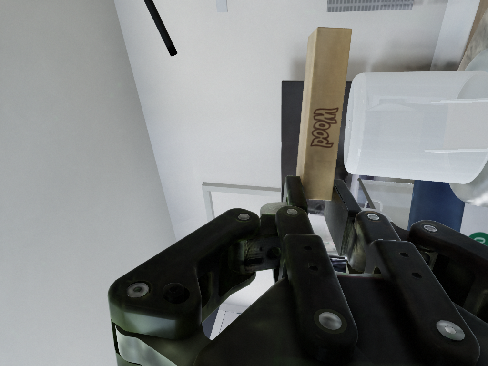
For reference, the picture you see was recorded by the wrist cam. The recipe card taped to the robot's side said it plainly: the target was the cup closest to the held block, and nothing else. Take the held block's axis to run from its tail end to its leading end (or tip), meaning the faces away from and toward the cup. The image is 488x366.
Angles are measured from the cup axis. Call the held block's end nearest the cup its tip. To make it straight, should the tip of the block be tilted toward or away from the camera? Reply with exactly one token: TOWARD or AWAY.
TOWARD
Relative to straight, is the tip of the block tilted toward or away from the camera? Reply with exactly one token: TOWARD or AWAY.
AWAY
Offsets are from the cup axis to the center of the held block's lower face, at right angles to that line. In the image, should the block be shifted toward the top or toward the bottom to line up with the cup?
Toward the bottom
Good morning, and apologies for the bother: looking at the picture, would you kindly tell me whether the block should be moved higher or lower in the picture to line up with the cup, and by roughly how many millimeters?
Lower, by 2.5 mm
